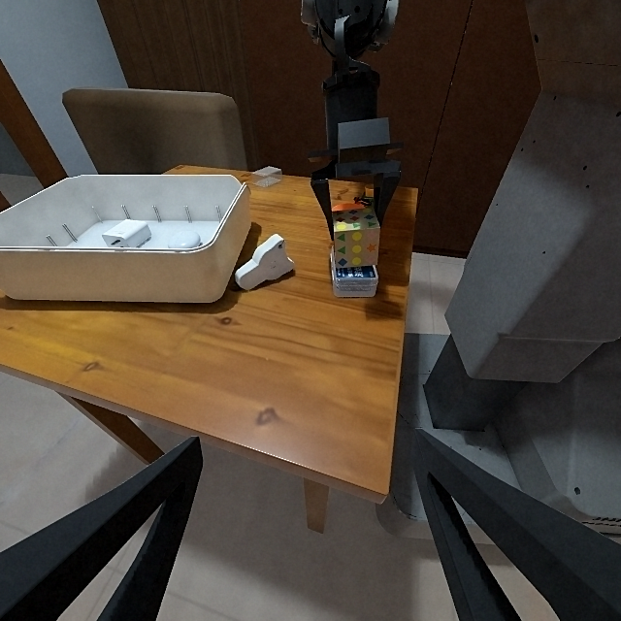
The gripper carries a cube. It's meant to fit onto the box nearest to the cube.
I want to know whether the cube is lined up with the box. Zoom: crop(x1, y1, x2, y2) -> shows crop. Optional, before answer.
crop(300, 210, 400, 310)
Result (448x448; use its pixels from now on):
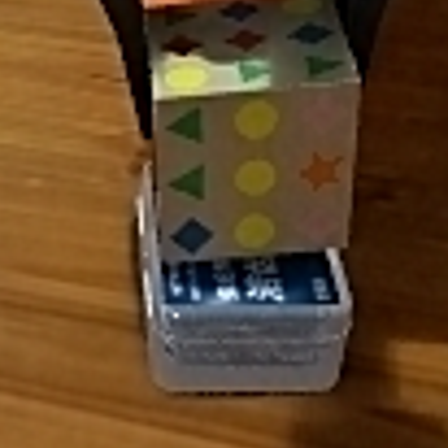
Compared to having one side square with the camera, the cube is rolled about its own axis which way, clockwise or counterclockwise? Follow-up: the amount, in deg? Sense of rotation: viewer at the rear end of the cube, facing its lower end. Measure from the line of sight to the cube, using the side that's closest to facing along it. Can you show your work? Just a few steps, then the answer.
Across its lower end, its midline runs from [156, 212] to [333, 197]
Square to the camera, that would run from [156, 206] to [334, 203]
So it's rolled about 6° counterclockwise
Answer: 6° counterclockwise
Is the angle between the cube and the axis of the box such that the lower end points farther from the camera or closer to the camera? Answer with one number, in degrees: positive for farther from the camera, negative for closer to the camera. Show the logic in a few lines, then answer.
If it were straight, the cube would be seen about 58° from end-on
It's seen about 56° from end-on
Its rear end leans 58 - 56 = 2° closer to the camera, so its lower end points farther from the camera
Answer: 2
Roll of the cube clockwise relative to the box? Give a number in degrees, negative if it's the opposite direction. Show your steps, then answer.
Across its lower end, its midline runs from [156, 212] to [333, 197]
Matched to the box, that would run from [156, 212] to [333, 197]
So it's rolled about 0°
Answer: 0
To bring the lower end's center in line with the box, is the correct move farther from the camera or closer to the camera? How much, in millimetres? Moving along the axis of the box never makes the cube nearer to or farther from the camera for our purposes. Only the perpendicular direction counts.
Can't tell exactly from this view: probably between 2.0 mm closer and 9.0 mm farther. A closer look or another angle would help.
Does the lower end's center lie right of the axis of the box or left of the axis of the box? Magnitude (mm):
0.4 mm right
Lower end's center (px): [244, 205]
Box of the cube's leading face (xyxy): [151, 150, 347, 264]
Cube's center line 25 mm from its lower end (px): [245, 134]
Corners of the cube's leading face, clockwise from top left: [151, 165], [319, 150], [347, 249], [162, 264]
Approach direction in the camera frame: [0.01, 0.72, 0.69]
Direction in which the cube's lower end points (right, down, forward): [0.10, 0.71, 0.70]
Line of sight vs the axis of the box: 57°
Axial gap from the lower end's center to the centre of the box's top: 8.4 mm
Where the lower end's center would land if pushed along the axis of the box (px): [241, 227]
